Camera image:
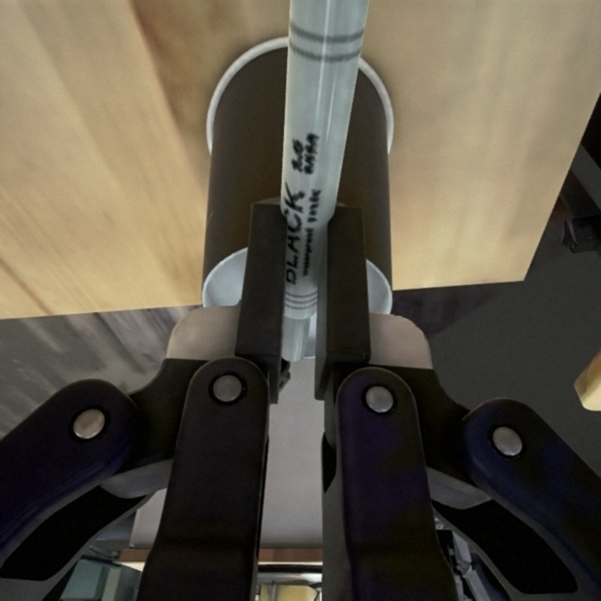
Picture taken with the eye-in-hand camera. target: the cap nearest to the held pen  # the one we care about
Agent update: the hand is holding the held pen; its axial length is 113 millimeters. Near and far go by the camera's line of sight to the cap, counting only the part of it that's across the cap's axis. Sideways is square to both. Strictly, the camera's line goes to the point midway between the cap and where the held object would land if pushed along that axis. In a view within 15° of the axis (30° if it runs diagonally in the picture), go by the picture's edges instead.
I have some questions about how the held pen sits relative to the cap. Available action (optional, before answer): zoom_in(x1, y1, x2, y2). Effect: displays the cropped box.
zoom_in(230, 260, 360, 390)
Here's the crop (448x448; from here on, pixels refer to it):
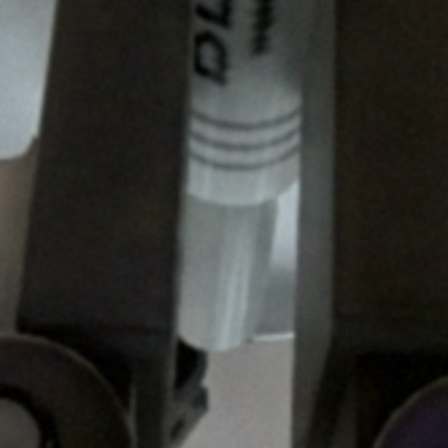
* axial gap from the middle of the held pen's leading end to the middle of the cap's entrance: 1.1 cm
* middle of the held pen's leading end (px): (214, 309)
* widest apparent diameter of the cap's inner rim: 102 px
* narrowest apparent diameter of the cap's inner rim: 83 px
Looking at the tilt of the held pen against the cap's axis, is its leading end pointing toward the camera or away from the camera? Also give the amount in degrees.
12° away
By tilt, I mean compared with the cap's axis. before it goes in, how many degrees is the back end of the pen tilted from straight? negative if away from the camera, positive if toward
+12°
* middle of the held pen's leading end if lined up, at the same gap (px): (189, 288)
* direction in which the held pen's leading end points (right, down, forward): [-0.07, 0.59, 0.80]
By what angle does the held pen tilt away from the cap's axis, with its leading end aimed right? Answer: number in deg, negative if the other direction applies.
14
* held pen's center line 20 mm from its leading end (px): (227, 190)
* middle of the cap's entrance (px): (150, 347)
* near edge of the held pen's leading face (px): (192, 346)
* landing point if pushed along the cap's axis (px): (174, 367)
